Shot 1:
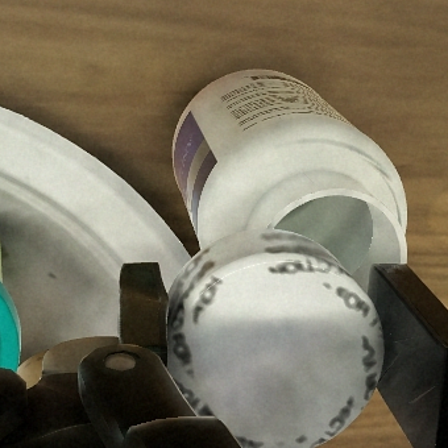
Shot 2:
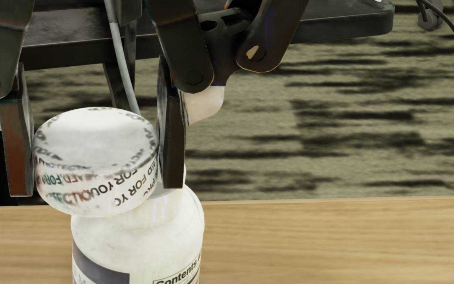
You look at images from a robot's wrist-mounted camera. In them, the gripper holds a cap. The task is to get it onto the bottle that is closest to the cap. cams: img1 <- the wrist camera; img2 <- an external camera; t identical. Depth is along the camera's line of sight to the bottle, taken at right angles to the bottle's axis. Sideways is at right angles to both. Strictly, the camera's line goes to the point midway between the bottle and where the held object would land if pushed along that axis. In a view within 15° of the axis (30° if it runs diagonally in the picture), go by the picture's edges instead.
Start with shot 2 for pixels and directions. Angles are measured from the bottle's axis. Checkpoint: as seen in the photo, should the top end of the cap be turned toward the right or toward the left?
right
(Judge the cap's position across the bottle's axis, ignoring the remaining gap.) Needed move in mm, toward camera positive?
-11.1 mm
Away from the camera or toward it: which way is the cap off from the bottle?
toward
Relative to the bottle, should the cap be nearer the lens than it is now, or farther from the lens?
Farther
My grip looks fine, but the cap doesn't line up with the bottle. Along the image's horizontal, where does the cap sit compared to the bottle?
To the left of it.
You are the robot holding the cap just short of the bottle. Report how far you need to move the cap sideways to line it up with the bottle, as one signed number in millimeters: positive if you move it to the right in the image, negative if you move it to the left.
+13.8 mm
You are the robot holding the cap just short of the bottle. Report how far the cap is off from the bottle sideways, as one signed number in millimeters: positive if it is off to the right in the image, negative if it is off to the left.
-13.8 mm
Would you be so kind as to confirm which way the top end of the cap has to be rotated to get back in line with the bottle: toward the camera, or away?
Toward
